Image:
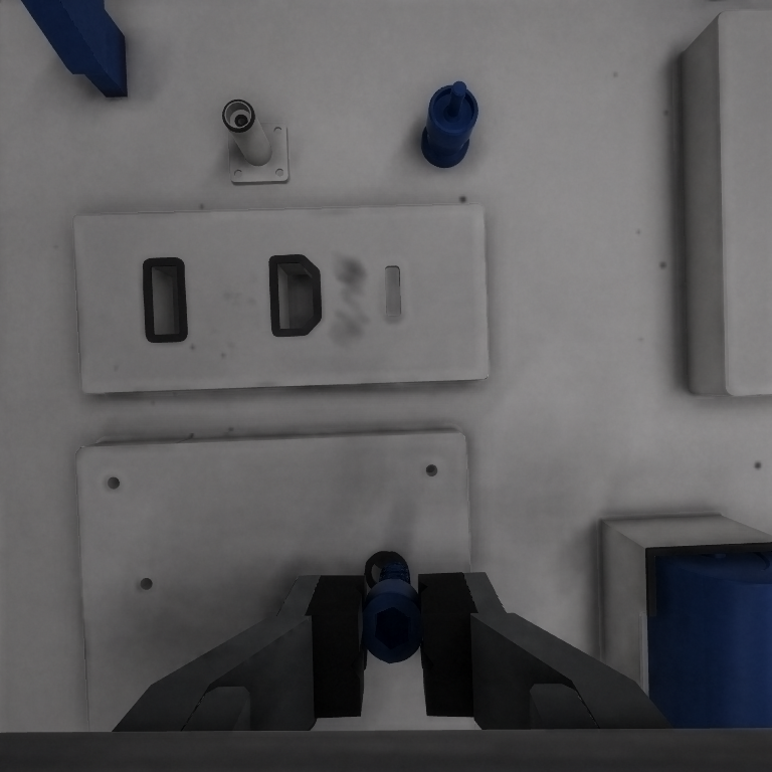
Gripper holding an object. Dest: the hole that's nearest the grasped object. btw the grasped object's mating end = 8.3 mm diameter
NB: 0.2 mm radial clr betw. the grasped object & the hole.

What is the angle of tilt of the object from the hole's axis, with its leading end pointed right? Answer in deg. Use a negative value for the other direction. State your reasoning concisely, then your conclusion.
Leading end at (394, 576)
20 mm back along its center line: (393, 607)
If it were straight, that would be at (398, 626)
The difference has a component of 4.5 px left
At about 4.58 px/mm, that's 4.5 / 4.58 = 1.0 mm
Its rear end leans asin(1.0 / 20) = 3° that way, so its leading end points right
=> +3

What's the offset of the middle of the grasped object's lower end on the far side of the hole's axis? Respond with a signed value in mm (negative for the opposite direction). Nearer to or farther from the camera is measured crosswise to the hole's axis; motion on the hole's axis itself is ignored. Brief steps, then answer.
Leading end at (394, 576), hole at (386, 572)
Gap along the axis ≈ 5.4 mm
Pushed straight in, it lands at (394, 566)
Its miss has a component of 5.5 px toward the camera
Scale that way ≈ 3.45 px/mm
Offset = 5.5 / 3.45 = 1.6 mm
=> -1.6

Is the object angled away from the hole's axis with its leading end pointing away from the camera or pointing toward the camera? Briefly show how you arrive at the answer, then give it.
Leading end at (394, 576)
20 mm back along its center line: (393, 607)
If it were straight, that would be at (398, 626)
The difference has a component of 17.5 px toward the camera
At about 4.53 px/mm, that's 17.5 / 4.53 = 3.9 mm
Its rear end leans asin(3.9 / 20) = 11° that way, so its leading end points away from the camera
=> away

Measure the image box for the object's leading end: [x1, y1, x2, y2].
[379, 560, 409, 592]

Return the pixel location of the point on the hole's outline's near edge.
(385, 557)

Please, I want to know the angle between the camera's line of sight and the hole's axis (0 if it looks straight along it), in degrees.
28°

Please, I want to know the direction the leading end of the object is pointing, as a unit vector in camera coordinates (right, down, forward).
[0.04, 0.17, 0.98]

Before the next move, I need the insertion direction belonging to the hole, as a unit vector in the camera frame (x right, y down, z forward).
[-0.02, -0.02, 1.00]

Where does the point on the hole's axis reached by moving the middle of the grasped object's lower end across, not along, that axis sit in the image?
(387, 583)
